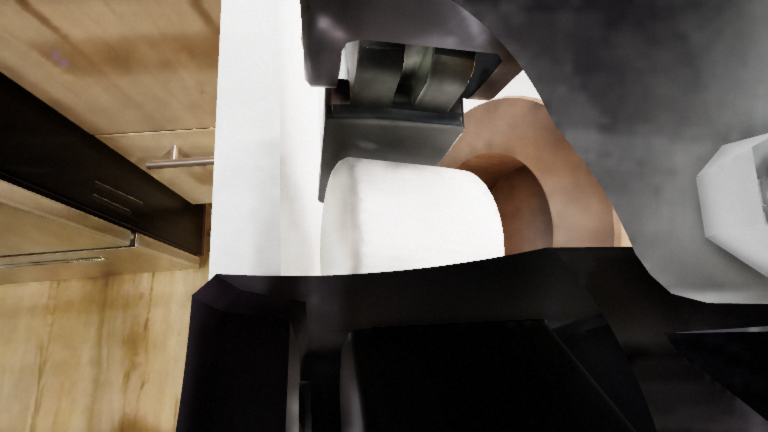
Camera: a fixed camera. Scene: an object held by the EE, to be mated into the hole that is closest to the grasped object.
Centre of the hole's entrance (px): (478, 235)
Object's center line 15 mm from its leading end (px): (380, 248)
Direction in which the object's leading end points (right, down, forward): [0.95, 0.05, 0.32]
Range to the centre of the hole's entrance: 7.5 cm
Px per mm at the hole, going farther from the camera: 3.6
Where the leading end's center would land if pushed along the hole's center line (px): (468, 249)
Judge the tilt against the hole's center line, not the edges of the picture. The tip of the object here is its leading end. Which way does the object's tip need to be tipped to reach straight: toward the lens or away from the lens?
Away from the lens, by 10°.
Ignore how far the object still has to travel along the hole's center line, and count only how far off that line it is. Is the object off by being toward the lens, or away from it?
Away from the lens, 3.0 mm.
